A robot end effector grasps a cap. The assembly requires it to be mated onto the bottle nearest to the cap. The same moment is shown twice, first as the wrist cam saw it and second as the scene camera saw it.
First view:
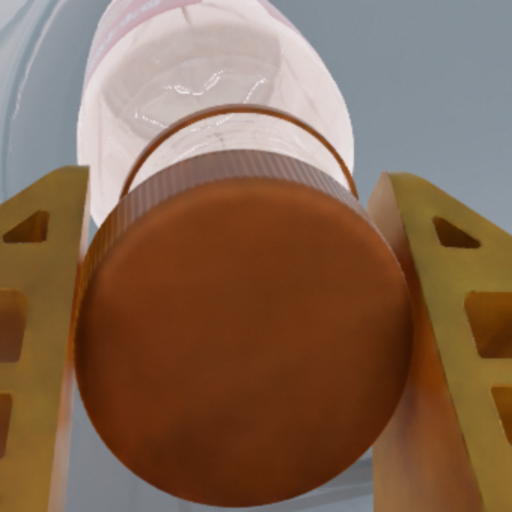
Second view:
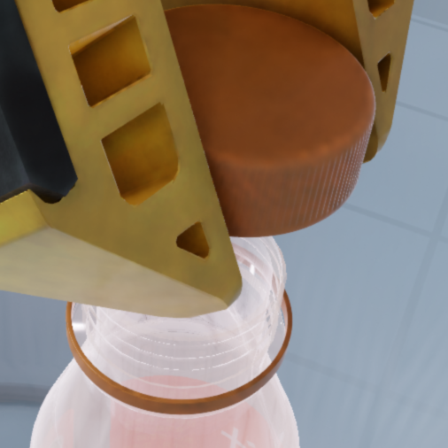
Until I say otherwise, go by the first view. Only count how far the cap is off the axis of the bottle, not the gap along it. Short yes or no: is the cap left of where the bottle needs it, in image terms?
Yes
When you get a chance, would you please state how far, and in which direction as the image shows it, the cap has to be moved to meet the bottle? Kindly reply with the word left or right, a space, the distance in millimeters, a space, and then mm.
right 3 mm
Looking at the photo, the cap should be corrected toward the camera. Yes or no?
No
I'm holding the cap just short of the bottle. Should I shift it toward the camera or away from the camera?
I should shift it away from the camera.
